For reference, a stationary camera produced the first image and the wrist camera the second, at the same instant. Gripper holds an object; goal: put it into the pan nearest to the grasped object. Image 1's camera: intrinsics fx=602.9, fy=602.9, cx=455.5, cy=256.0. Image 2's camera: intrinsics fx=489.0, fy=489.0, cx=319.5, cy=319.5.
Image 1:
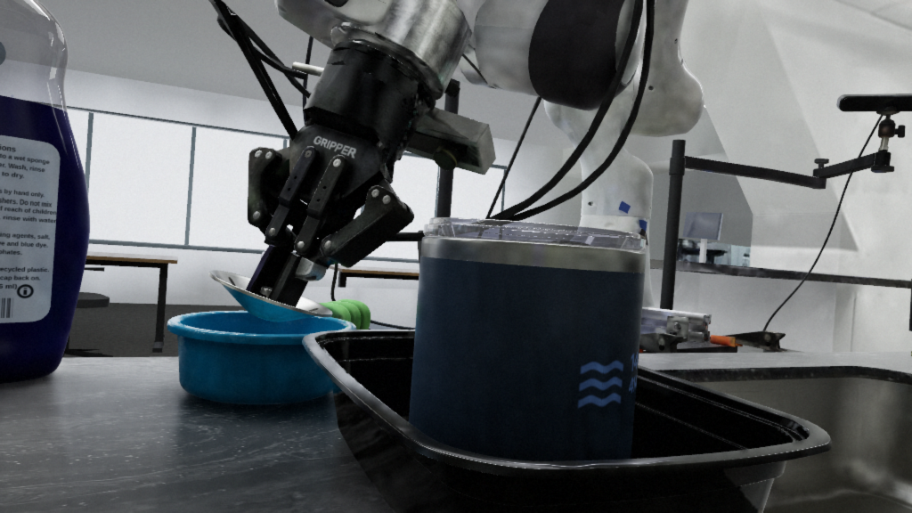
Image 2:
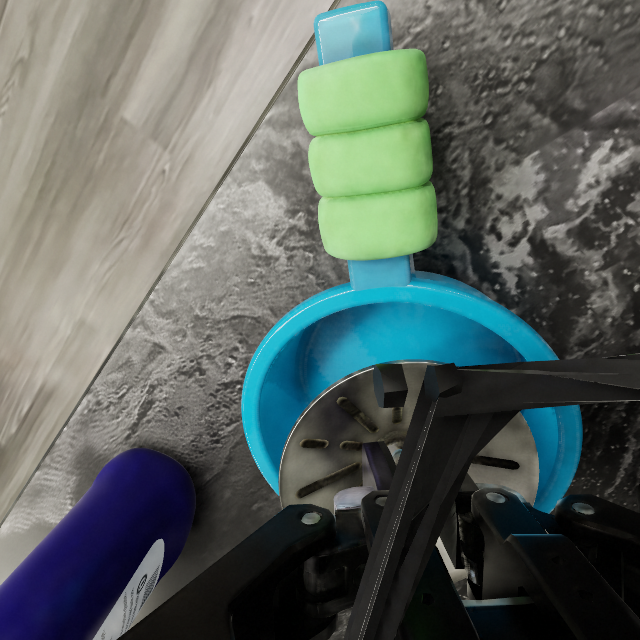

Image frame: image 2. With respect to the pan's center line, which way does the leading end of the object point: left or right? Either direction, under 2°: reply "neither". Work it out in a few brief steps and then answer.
Leading end at [399, 454]
10 mm back along its center line: [403, 470]
If it were straight, that would be at [396, 474]
The difference has a component of 6.8 px right
At about 3.04 px/mm, that's 6.8 / 3.04 = 2.2 mm
Its tail end leans asin(2.2 / 10) = 13° that way, so its leading end points left
Final answer: Left

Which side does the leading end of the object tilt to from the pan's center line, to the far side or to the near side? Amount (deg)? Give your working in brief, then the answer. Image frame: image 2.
Leading end at [399, 454]
10 mm back along its center line: [403, 470]
If it were straight, that would be at [396, 474]
The difference has a component of 4.3 px to the near side
At about 2.31 px/mm, that's 4.3 / 2.31 = 1.9 mm
Its tail end leans asin(1.9 / 10) = 11° that way, so its leading end points to the far side
Final answer: Far side, 11°

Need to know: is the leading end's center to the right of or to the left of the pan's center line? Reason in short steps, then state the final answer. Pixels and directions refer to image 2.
Leading end at [399, 454], pan at [398, 439]
Gap along the axis ≈ 2.8 mm
Pushed straight in, it lands at [399, 449]
Its miss has a component of 3.0 px right
Scale that way ≈ 2.84 px/mm
Offset = 3.0 / 2.84 = 1.1 mm
Final answer: Right

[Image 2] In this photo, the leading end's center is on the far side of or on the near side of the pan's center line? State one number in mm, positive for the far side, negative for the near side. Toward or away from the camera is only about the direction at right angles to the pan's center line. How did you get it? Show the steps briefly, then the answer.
Image 2: leading end at [399, 454], pan at [398, 439]
Image 1: leading end at [262, 318], pan at [266, 321]
Let g be the gap along the axis, d the offset away from image 2's camera, and s the offset to the right in image 2
s ≈ 1.0 mm
In image 2 it looks 5.0 mm out along the axis: 0.62 g + 0.79 d = 5.0
In image 1 it looks 2.3 mm out along the axis: 0.99 g - 0.09 d - 0.1 s = 2.3
Solving: g = 2.8 mm, d = 4.1 mm
Final answer: 4.1
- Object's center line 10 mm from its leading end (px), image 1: [268, 303]
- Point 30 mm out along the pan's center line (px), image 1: [269, 276]
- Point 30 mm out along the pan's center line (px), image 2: [389, 502]
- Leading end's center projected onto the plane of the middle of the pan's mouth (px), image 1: [262, 322]

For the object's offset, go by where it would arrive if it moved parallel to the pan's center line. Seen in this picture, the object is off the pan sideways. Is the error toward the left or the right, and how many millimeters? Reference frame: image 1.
Toward the left, 2.4 mm
